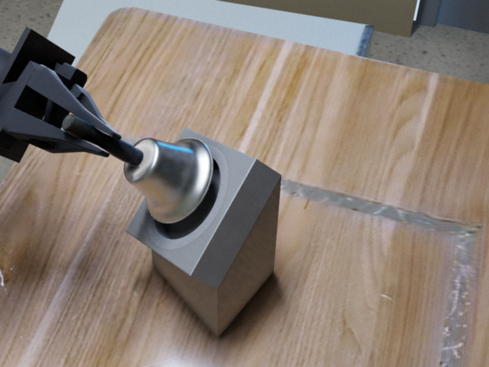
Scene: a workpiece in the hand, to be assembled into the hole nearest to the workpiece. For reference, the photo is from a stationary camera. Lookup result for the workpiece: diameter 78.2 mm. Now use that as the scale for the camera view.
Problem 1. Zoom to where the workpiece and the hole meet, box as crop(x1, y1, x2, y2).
crop(40, 20, 320, 300)
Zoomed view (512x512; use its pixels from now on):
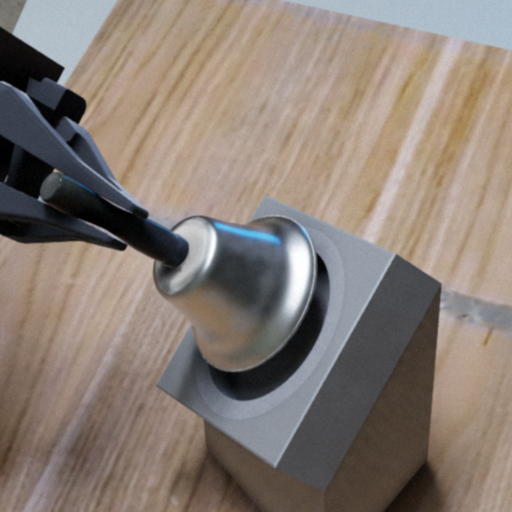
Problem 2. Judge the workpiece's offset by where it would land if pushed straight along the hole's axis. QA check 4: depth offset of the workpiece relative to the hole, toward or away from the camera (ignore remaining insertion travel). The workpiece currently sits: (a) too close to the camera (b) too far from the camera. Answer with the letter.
b
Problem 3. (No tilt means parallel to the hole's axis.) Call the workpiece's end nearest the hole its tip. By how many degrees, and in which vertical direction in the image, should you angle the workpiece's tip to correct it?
2° down
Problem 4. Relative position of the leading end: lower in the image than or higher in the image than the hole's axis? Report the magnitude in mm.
Higher, 8.4 mm
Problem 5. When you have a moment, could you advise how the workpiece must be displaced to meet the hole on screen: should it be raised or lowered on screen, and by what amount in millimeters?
Lowered, 8.4 mm
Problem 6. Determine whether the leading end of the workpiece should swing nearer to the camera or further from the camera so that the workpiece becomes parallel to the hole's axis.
Nearer
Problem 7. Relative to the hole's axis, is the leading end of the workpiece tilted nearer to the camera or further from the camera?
Further
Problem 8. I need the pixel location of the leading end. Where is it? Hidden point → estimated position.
(255, 293)
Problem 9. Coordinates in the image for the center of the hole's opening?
(267, 321)
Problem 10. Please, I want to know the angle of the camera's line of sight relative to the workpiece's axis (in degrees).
50°
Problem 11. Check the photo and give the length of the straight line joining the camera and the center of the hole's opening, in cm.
77.6 cm
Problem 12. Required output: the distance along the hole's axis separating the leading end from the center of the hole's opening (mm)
6.7 mm
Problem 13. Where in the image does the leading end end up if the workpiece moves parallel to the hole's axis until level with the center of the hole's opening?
(265, 299)
